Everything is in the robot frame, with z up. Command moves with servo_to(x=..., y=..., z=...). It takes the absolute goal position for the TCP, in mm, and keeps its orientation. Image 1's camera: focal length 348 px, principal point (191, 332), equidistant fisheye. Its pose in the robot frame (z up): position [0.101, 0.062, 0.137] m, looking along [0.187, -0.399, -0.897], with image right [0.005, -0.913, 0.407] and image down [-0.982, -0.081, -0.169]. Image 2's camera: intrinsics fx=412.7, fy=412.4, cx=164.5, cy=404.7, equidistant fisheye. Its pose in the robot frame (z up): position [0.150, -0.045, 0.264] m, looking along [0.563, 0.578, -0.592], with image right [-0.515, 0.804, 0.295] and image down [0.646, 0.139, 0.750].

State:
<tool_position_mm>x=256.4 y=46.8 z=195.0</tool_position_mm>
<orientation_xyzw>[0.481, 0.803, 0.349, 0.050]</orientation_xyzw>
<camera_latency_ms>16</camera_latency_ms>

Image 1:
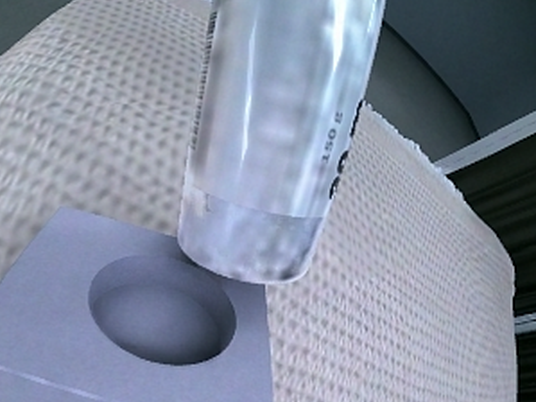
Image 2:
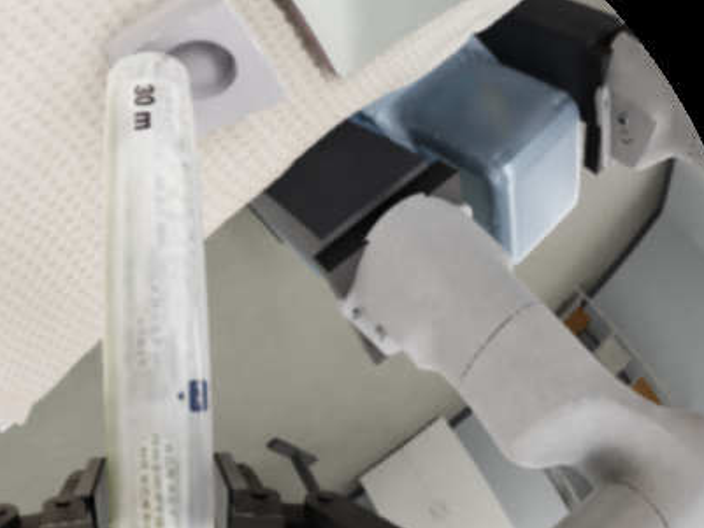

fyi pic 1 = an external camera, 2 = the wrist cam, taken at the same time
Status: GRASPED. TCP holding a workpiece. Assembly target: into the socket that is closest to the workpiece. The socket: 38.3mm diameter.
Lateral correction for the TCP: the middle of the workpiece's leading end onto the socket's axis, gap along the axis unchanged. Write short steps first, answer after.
Now at x=256.4 y=46.8 z=195.0
Move by x=-10.8 y=21.5 z=4.6
x: 256.4 - 10.8 = 245.6
y: 46.8 + 21.5 = 68.3
z: 195.0 + 4.6 = 199.6
=> servo_to(x=245.6, y=68.3, z=199.6)
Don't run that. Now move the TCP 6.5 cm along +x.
servo_to(x=321.4, y=46.8, z=195.0)
